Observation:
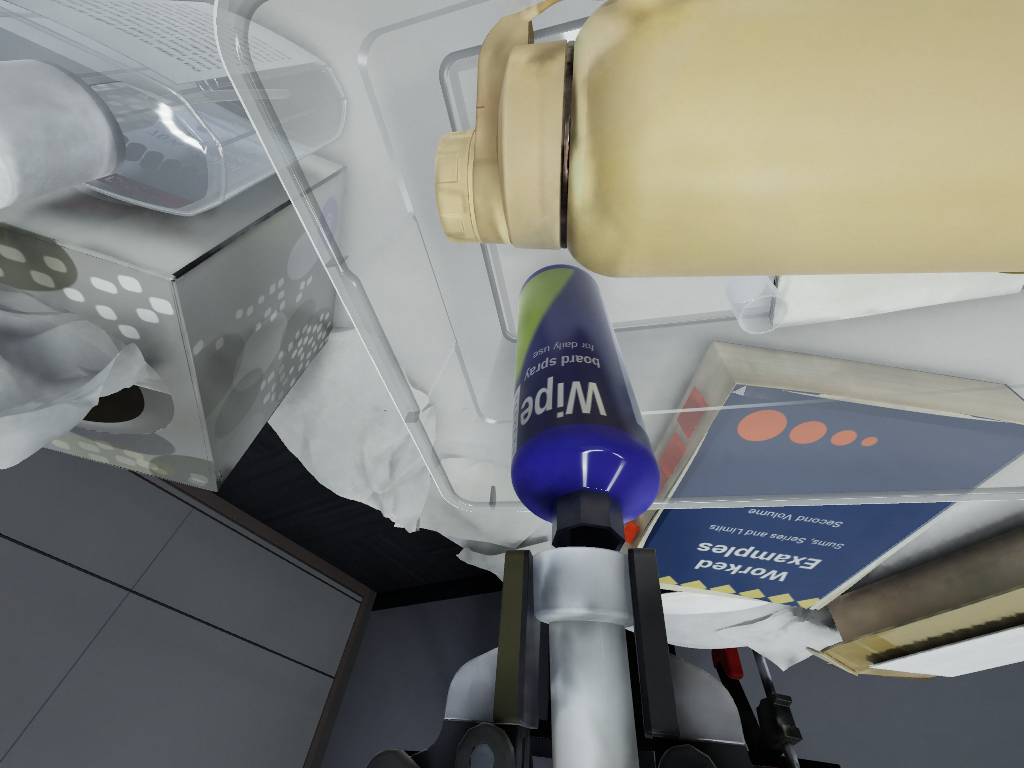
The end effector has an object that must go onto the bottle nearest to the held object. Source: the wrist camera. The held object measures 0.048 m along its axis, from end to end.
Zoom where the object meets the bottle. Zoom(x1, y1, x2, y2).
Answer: zoom(350, 328, 790, 768)
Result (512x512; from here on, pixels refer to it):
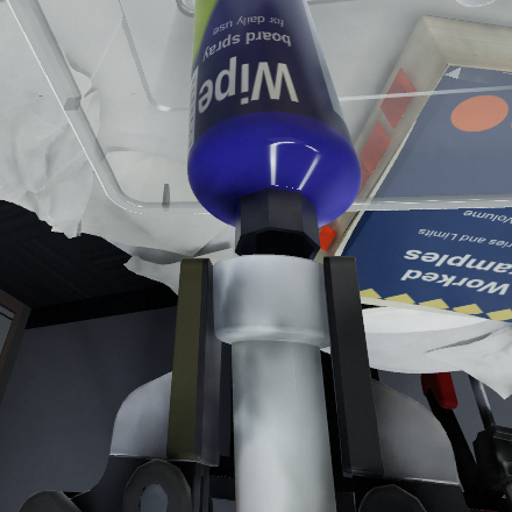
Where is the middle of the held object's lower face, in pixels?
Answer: (270, 269)
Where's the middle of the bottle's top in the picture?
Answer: (276, 250)
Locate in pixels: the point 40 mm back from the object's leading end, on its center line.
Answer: (276, 485)
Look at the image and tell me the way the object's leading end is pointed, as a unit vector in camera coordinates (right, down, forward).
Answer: [0.06, -0.81, 0.59]
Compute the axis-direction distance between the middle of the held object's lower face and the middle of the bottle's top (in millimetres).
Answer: 10 mm
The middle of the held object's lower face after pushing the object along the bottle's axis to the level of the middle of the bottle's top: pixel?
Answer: (269, 233)
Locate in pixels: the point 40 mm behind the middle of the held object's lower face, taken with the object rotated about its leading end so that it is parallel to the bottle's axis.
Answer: (275, 482)
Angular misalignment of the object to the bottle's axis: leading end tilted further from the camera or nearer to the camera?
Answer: nearer
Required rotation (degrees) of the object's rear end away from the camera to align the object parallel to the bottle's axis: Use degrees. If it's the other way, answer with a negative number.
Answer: -13
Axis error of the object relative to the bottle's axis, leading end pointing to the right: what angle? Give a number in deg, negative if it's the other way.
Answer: 0
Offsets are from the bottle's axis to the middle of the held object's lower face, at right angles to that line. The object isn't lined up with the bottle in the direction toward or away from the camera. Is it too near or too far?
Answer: Too near
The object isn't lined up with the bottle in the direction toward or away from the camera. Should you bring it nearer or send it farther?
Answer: Farther
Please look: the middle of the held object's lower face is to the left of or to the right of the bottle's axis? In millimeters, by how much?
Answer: left, 2 mm
